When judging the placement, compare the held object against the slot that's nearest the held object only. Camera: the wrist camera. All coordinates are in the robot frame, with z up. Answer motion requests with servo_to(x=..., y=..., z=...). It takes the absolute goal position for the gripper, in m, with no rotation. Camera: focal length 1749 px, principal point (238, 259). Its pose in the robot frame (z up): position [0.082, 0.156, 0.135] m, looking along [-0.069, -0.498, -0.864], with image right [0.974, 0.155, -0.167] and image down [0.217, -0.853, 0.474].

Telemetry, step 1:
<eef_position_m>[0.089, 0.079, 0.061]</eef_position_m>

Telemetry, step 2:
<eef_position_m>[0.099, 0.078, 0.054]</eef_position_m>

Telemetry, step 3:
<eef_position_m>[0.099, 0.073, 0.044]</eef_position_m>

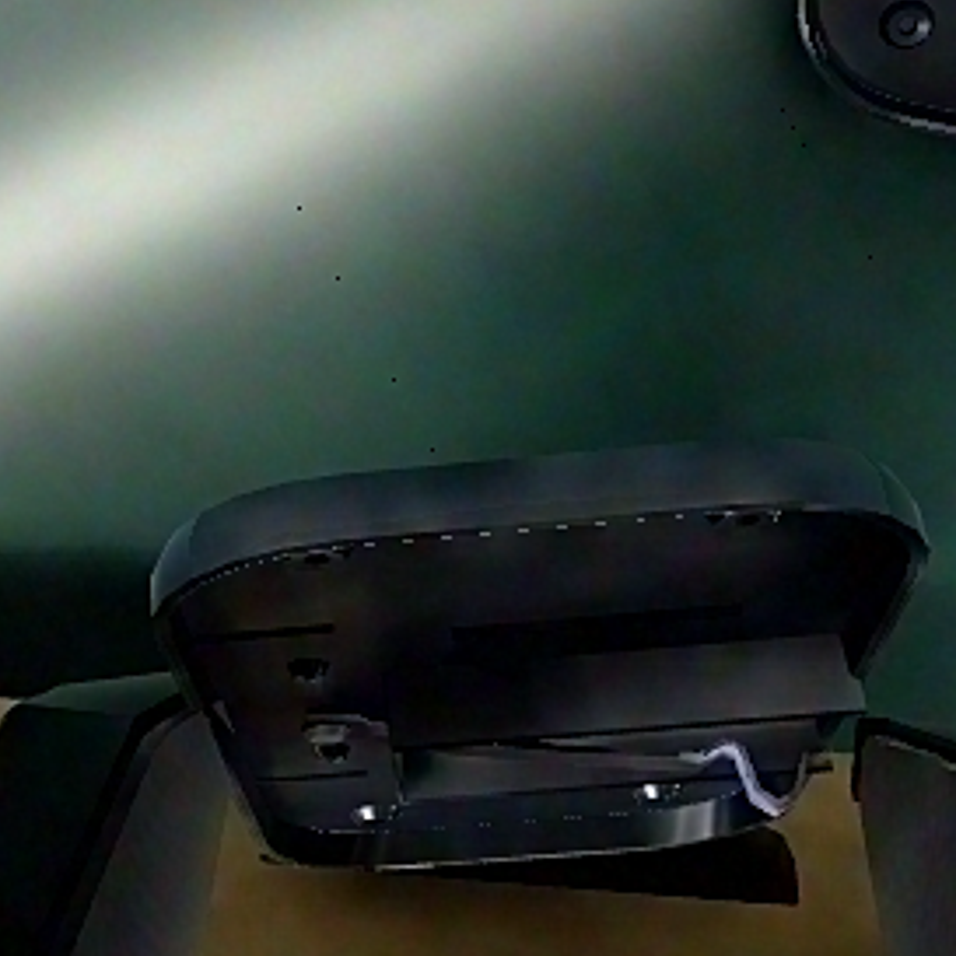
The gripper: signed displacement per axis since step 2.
[0.000, -0.005, -0.010]
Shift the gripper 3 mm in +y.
servo_to(x=0.099, y=0.076, z=0.044)
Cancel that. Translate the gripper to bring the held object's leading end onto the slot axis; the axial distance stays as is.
servo_to(x=0.099, y=0.073, z=0.044)
